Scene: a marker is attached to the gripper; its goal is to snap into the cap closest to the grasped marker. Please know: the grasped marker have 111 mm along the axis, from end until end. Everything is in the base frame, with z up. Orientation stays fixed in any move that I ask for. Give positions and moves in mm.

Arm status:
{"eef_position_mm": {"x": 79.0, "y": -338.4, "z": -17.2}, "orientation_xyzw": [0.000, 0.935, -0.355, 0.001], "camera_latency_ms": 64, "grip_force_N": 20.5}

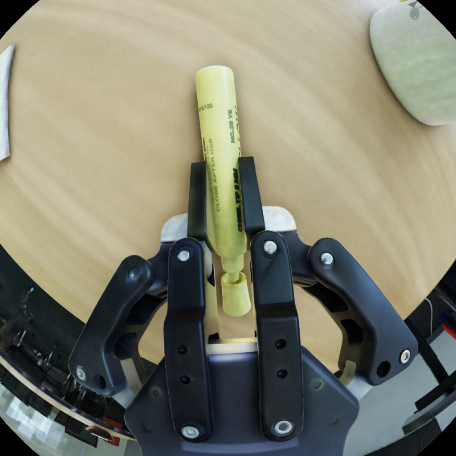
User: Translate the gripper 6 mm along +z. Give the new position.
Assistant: {"x": 79.0, "y": -338.4, "z": -11.2}
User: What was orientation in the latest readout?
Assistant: [0.000, 0.935, -0.355, 0.001]
